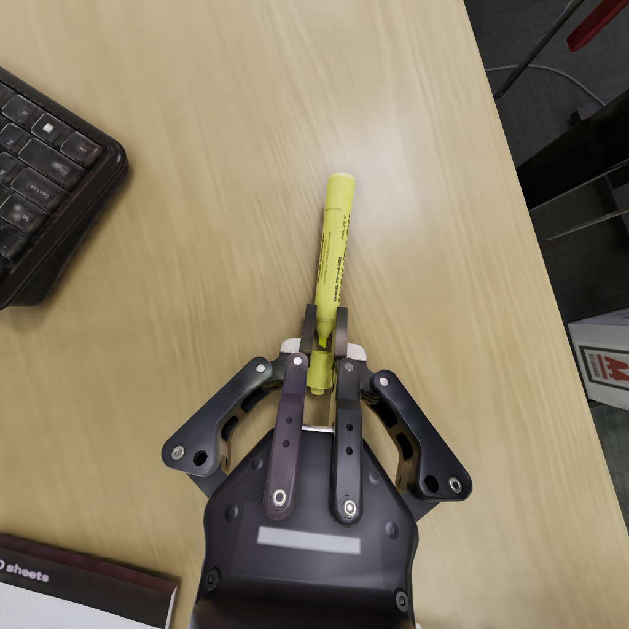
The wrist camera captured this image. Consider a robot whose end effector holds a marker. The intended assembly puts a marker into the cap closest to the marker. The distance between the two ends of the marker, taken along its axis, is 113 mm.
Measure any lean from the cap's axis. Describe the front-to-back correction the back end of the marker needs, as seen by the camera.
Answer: Leaning away from the camera
